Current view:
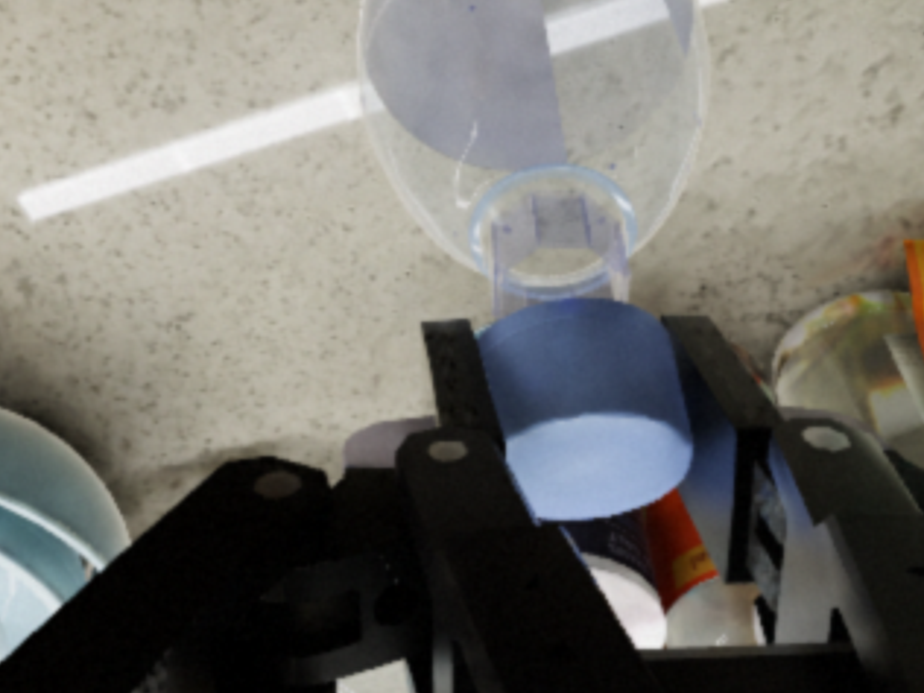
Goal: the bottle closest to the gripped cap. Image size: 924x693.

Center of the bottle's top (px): x=560, y=295
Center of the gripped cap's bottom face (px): x=568, y=359
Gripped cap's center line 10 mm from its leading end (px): x=577, y=418
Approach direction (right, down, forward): [0.03, -0.59, 0.81]
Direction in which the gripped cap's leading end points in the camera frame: [-0.03, -0.74, 0.67]
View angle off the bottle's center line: 40 degrees
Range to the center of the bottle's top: 19.7 cm
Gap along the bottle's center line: 26.8 mm
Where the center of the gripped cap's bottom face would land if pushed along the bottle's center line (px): x=553, y=248
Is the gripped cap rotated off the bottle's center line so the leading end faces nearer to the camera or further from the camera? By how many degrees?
Nearer, 13 degrees
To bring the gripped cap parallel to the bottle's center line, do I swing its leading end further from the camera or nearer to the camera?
Further
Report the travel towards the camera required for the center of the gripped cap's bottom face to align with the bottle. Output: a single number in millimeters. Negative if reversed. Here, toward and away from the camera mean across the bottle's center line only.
-10.1
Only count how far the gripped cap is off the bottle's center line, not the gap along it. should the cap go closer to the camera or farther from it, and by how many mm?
farther from the camera, 10.1 mm
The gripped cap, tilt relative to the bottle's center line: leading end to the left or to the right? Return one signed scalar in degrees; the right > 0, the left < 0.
-1
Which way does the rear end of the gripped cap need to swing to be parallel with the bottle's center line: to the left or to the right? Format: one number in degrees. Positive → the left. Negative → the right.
1
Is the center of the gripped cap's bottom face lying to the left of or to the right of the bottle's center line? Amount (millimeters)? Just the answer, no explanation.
Left, 0.1 mm
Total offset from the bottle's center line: 10.1 mm
